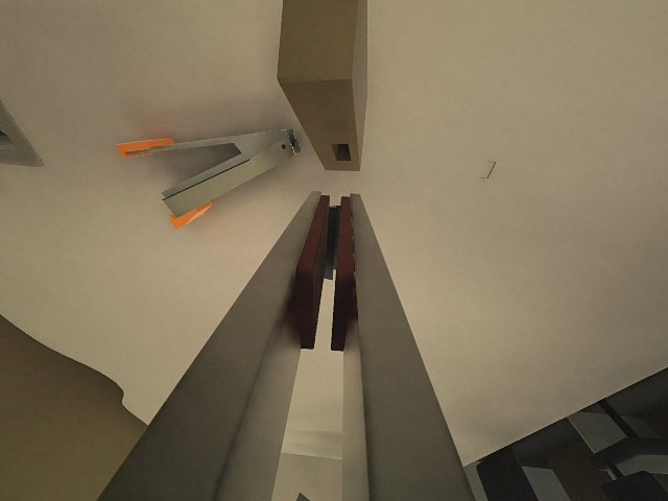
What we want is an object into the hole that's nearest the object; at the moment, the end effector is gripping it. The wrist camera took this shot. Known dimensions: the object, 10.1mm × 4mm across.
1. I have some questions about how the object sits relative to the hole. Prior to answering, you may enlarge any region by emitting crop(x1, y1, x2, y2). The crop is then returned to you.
crop(220, 100, 410, 290)
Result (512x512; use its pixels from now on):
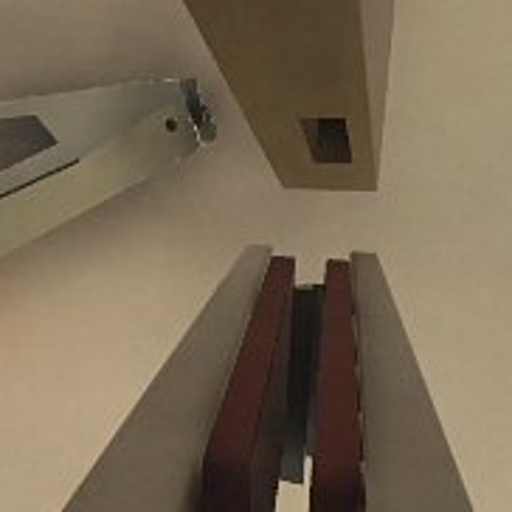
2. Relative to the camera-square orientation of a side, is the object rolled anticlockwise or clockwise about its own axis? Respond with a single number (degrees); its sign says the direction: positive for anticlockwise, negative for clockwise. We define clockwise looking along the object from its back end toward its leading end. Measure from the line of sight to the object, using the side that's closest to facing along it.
+18
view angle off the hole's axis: 65°
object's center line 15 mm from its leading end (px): (305, 396)
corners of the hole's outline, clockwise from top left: (298, 118), (345, 118), (353, 164), (314, 163)
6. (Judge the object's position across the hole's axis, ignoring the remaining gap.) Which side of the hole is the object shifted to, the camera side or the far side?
The far side, 4.2 mm.
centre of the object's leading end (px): (313, 286)
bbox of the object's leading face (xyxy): [285, 283, 338, 289]
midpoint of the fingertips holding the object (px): (306, 339)
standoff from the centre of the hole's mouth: 16.6 mm
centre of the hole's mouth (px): (328, 143)
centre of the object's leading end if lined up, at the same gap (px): (315, 279)
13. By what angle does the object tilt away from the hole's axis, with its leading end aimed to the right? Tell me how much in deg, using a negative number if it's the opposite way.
-1
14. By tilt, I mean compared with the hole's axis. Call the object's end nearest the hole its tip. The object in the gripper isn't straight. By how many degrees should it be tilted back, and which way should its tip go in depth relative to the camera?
16°, tip away from the camera
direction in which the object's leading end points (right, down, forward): [0.06, -0.95, -0.29]
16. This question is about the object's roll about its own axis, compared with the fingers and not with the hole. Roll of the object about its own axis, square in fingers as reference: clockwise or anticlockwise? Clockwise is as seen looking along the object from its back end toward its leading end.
anticlockwise
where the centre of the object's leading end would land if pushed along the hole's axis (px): (324, 158)
